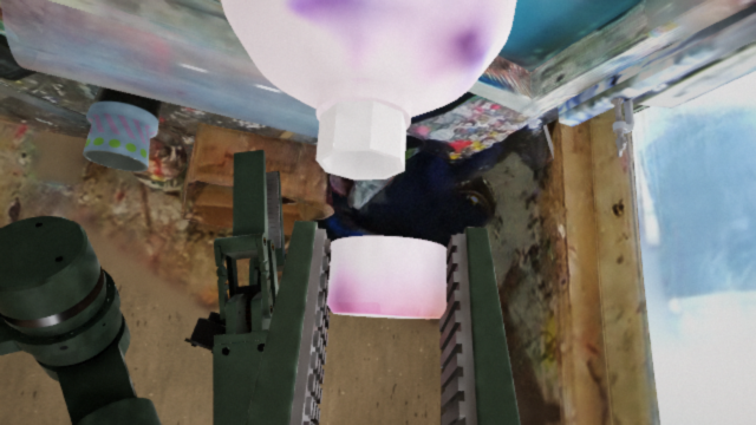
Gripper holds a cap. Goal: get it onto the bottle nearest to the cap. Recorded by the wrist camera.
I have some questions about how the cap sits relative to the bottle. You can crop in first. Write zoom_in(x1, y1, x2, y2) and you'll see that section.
zoom_in(250, 90, 510, 350)
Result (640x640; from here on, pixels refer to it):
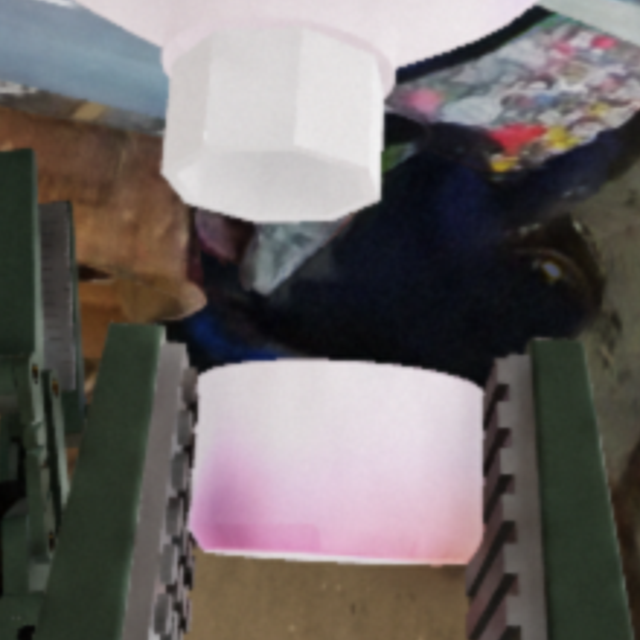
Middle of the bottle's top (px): (271, 186)
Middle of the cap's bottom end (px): (340, 389)
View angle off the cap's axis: 79 degrees
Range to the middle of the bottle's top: 11.4 cm
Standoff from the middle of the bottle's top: 20.7 mm
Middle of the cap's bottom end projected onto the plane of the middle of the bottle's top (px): (349, 189)

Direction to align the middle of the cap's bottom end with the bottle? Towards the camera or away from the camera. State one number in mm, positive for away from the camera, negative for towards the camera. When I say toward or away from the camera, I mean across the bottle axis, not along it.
0.6

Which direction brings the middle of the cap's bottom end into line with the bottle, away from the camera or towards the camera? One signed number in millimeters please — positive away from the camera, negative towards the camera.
0.6

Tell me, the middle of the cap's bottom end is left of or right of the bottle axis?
Right
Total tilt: 0 degrees
